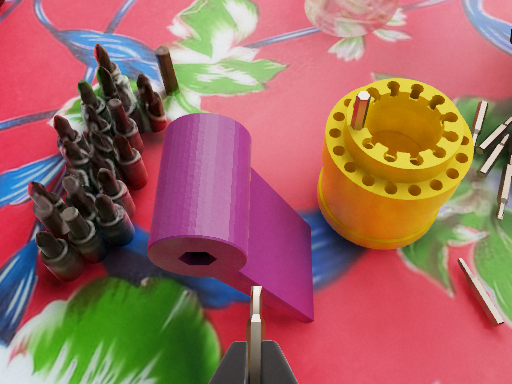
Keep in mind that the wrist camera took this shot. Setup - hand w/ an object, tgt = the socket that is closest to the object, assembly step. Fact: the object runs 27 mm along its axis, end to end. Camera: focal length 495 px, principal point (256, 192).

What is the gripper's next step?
Move the object 15.2 mm to the left and 9.8 mm away from the viewer. Then guide it straight in.
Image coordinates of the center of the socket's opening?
(197, 258)
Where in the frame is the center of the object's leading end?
(256, 286)
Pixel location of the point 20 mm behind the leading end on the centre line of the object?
(255, 374)
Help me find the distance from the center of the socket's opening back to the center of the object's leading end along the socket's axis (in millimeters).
10.4 mm
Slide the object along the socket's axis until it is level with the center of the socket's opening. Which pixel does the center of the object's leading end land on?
(257, 246)
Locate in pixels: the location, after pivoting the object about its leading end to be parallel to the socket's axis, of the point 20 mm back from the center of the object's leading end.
(254, 373)
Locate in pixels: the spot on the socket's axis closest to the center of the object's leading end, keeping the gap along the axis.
(194, 296)
